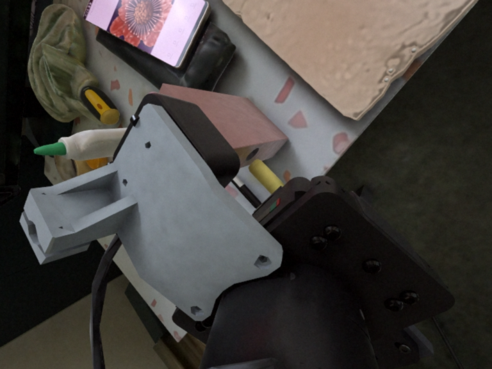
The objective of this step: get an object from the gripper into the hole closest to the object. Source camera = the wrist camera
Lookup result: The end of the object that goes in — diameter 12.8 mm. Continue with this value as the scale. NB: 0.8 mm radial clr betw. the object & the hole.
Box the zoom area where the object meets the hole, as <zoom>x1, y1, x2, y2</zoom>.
<zoom>200, 90, 300, 190</zoom>
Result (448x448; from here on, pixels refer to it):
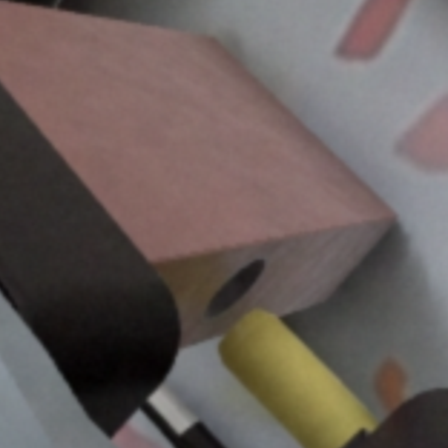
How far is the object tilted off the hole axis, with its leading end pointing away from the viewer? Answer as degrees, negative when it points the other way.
-5
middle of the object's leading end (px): (237, 328)
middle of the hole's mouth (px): (235, 289)
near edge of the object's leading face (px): (233, 325)
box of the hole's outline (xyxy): [204, 259, 265, 318]
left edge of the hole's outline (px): (205, 317)
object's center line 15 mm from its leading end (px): (296, 388)
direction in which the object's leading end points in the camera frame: [-0.68, -0.72, 0.11]
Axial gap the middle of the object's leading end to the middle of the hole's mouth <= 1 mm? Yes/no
no
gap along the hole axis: 4.8 mm
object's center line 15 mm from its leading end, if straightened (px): (295, 388)
